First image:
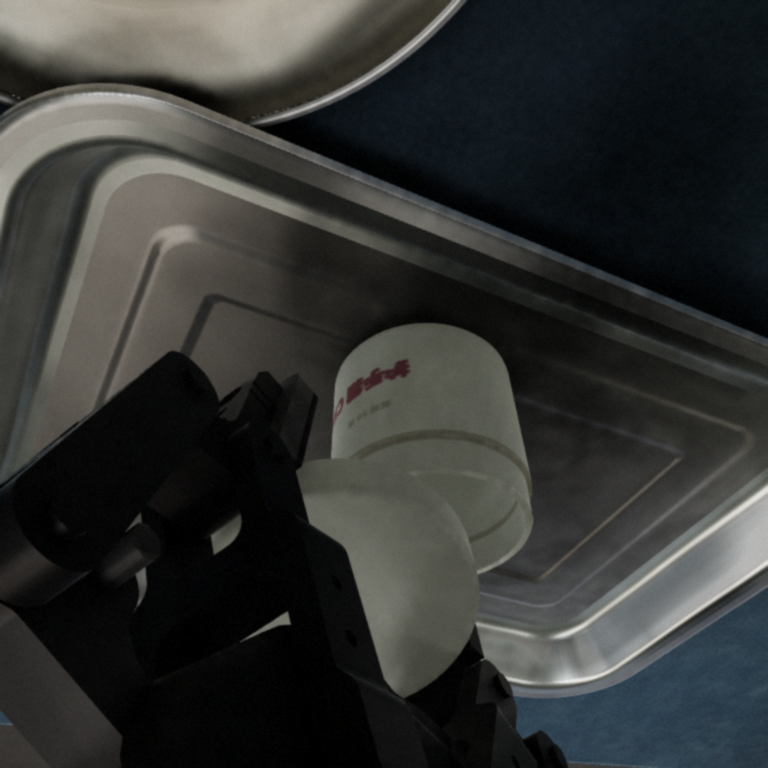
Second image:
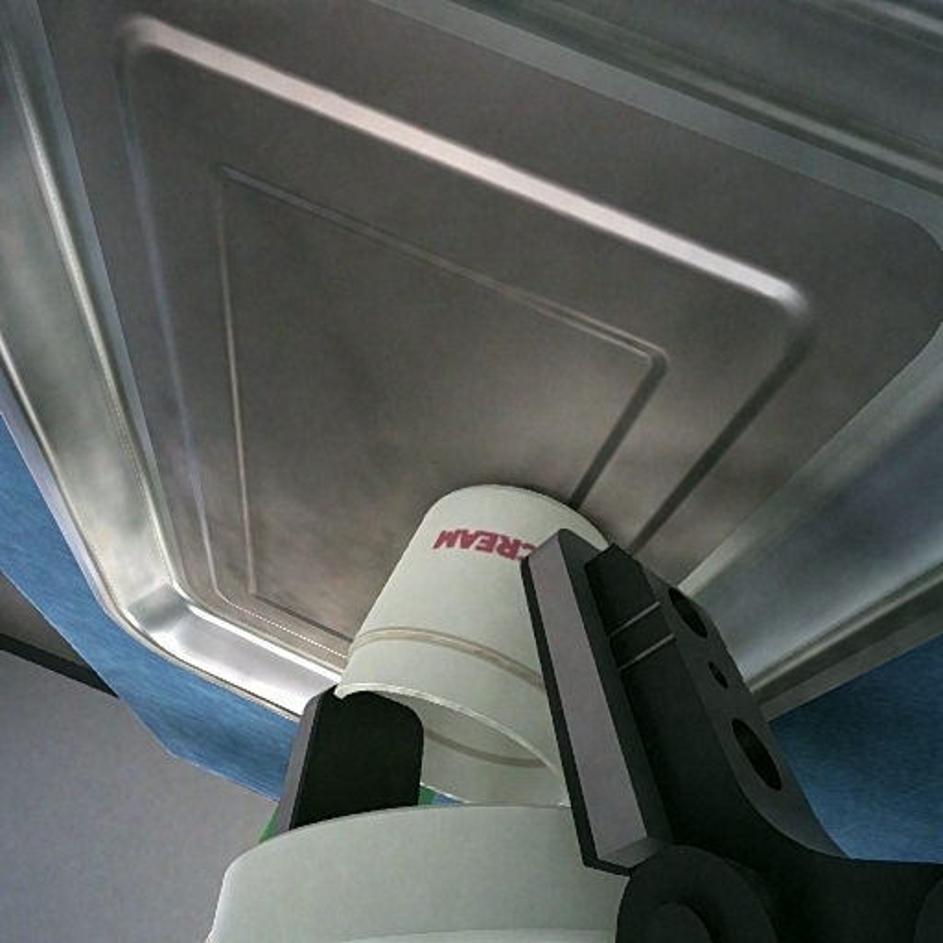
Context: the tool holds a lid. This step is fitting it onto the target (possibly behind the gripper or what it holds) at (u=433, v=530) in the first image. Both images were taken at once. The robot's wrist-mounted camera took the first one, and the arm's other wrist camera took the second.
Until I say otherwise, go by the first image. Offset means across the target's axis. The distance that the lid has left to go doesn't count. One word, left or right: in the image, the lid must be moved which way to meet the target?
right
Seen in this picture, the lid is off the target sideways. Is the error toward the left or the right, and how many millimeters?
Toward the left, 20.3 mm
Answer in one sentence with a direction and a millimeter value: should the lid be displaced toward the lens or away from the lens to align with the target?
It should be displaced 15.2 mm away from the lens.
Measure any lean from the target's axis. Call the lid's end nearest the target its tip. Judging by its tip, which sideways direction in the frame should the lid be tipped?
Right
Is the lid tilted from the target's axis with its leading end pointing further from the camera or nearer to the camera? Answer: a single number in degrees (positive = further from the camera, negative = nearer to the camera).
+22
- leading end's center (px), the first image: (339, 574)
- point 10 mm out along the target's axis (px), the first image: (436, 569)
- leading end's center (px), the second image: (461, 881)
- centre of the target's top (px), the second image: (445, 756)
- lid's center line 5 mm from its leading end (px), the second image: (462, 935)
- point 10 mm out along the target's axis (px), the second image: (423, 817)
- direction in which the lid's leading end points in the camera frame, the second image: [-0.04, -0.67, 0.74]
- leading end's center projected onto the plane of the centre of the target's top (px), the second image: (508, 722)
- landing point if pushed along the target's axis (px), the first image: (340, 493)
